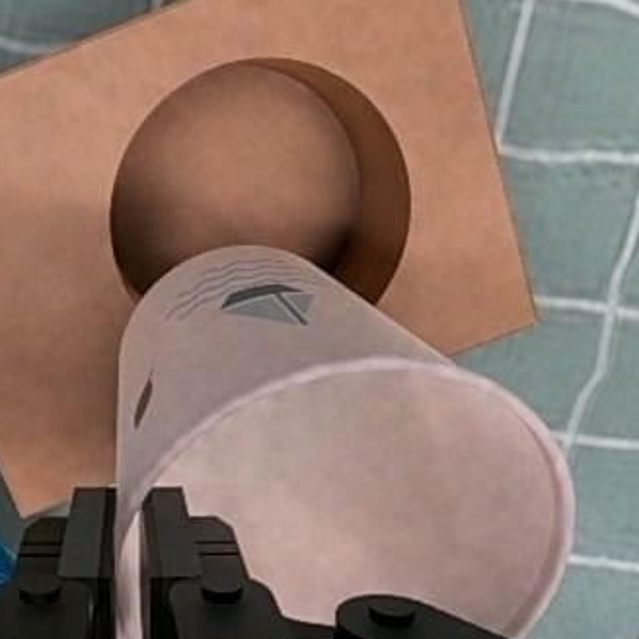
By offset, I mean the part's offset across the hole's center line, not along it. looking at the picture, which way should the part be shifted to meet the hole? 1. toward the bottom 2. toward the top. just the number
2

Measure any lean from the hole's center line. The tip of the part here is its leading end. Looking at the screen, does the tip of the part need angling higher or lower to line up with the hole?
Lower

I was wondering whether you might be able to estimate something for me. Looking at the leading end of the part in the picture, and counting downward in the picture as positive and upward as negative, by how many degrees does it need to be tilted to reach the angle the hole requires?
+12°

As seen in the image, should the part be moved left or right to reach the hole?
Right

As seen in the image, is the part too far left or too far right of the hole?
Too far left

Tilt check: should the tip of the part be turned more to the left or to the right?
right

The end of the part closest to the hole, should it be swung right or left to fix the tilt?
It should be swung right.

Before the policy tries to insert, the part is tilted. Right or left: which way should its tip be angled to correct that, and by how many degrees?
Right, 3 degrees
